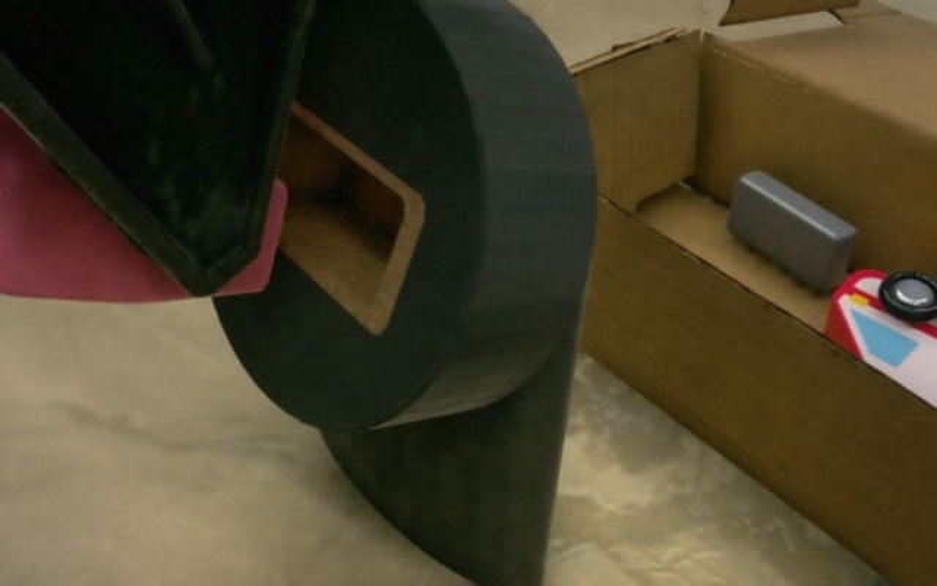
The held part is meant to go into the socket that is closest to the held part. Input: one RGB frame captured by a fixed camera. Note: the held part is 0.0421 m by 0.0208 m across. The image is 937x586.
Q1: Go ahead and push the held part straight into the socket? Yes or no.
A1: No. Move the held part 2.0 mm down in the image and 14.3 mm closer to the camera. Then push it straight in.

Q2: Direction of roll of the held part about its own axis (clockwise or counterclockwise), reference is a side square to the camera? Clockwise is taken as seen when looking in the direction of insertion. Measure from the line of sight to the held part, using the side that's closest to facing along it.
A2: Clockwise
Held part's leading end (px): [219, 188]
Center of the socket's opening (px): [317, 200]
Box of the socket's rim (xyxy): [241, 95, 409, 316]
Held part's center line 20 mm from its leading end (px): [112, 191]
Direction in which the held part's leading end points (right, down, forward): [0.72, -0.09, 0.68]
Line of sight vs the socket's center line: 52.7°
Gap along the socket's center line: 10.7 mm
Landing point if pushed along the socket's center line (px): [270, 189]
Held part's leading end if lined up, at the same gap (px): [266, 200]
